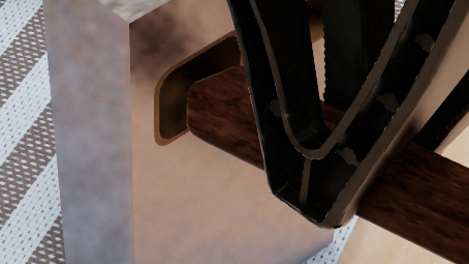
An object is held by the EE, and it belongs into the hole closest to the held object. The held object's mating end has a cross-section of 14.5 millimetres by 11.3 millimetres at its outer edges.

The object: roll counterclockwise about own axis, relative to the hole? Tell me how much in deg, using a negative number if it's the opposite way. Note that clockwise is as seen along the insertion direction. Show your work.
Across its leading end, its midline runs from (209, 122) to (212, 70)
Matched to the hole, that would run from (214, 119) to (207, 73)
So it's rolled about 12° clockwise
So: -12
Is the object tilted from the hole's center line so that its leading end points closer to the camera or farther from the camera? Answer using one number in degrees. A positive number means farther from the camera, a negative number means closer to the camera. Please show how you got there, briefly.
If it were straight, the object would be seen about 59° from end-on
It's seen about 51° from end-on
Its tail end leans 59 - 51 = 8° closer to the camera, so its leading end points farther from the camera
So: +8
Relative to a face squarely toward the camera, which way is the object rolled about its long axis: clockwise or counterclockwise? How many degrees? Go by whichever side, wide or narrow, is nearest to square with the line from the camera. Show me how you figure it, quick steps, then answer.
Across its leading end, its midline runs from (209, 122) to (212, 70)
Square to the camera, that would run from (198, 122) to (223, 70)
So it's rolled about 35° counterclockwise
So: 35° counterclockwise
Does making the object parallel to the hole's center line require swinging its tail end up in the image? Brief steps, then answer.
Leading end at (211, 96)
30 mm back along its center line: (340, 157)
If it were straight, that would be at (334, 188)
The difference has a component of 28.2 px up in the image
At about 6.11 px/mm, that's 28.2 / 6.11 = 4.6 mm
Its tail end leans asin(4.6 / 30) = 9° that way, so its leading end points down in the image
So: No
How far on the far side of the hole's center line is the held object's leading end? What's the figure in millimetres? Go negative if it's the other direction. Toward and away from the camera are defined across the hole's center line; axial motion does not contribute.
-3.2
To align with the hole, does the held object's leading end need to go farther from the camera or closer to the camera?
Farther
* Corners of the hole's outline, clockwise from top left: (159, 78), (242, 28), (237, 96), (159, 146)
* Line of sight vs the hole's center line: 58°
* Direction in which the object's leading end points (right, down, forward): [-0.62, -0.39, 0.68]
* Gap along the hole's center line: 4.9 mm
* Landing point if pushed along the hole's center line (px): (192, 83)
